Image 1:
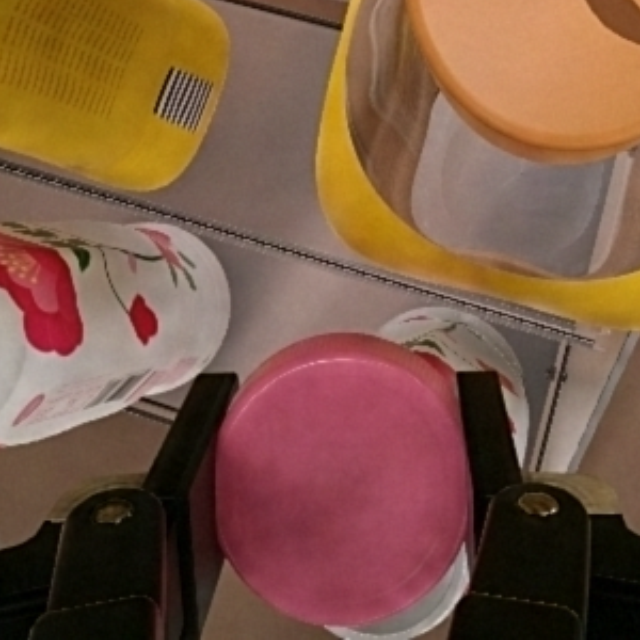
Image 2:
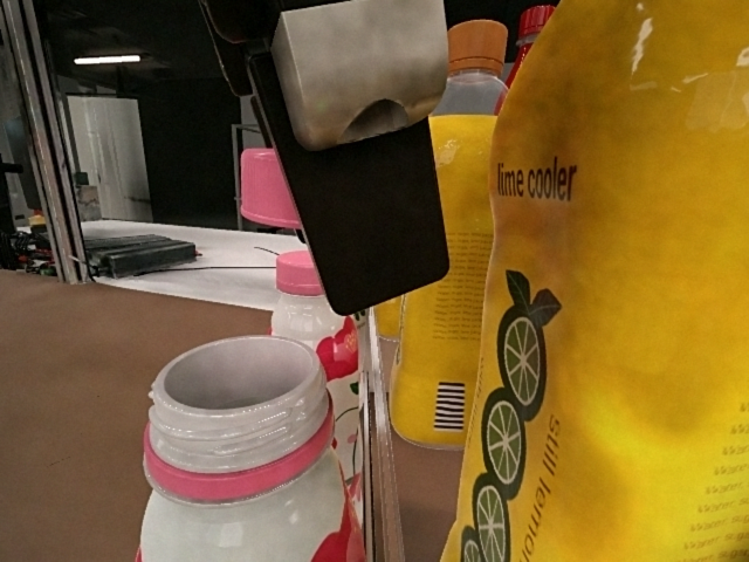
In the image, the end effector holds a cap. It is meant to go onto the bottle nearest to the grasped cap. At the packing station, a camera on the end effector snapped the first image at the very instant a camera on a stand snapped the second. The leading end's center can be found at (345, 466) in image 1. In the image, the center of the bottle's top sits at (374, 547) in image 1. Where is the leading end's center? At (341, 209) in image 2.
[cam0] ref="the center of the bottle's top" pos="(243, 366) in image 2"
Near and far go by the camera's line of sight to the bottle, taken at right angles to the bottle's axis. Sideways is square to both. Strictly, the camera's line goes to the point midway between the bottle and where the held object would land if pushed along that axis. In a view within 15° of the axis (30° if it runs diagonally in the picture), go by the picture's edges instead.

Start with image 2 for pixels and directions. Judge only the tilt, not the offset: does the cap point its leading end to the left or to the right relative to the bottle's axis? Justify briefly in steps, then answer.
Leading end at (341, 209)
10 mm back along its center line: (341, 160)
If it were straight, that would be at (342, 161)
The difference has a component of 1.7 px to the left
At about 4.77 px/mm, that's 1.7 / 4.77 = 0.4 mm
Its tail end leans asin(0.4 / 10) = 2° that way, so its leading end points to the right
Answer: right

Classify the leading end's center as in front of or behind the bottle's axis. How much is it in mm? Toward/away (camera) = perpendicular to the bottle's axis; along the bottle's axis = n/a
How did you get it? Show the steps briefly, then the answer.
Image 2: leading end at (341, 209), bottle at (243, 366)
Image 1: leading end at (345, 466), bottle at (374, 547)
Let g be the gap along the axis, d the offset away from image 2's camera, and s the offset to the right in image 2
s ≈ 22.1 mm
In image 2 it looks 30.1 mm out along the axis: 0.88 g + 0.47 d - 0.07 s = 30.1
In image 1 it looks -9.0 mm across the axis (right is positive): -0.94 d - 0.33 s = -9.0
Solving: g = 35.0 mm, d = 1.8 mm
Answer: 1.8 mm behind

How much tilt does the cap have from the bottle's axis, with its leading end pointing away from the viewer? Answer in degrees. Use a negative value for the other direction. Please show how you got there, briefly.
Leading end at (341, 209)
10 mm back along its center line: (341, 160)
If it were straight, that would be at (342, 161)
The difference has a component of 0.7 px toward the viewer
At about 0.73 px/mm, that's 0.7 / 0.73 = 1.0 mm
Its tail end leans asin(1.0 / 10) = 6° that way, so its leading end points away from the viewer
Answer: 6

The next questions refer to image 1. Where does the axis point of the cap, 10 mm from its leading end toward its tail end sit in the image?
(340, 484)

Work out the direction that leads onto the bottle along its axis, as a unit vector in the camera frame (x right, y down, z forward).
[0.13, 0.16, 0.98]

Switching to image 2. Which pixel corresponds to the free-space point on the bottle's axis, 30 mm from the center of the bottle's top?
(233, 232)

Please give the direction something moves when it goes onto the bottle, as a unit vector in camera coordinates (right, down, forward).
[-0.04, 0.96, 0.27]

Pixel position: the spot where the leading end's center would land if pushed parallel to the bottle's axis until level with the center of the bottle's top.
(339, 354)

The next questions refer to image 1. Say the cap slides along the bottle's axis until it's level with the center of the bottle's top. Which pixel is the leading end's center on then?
(374, 425)
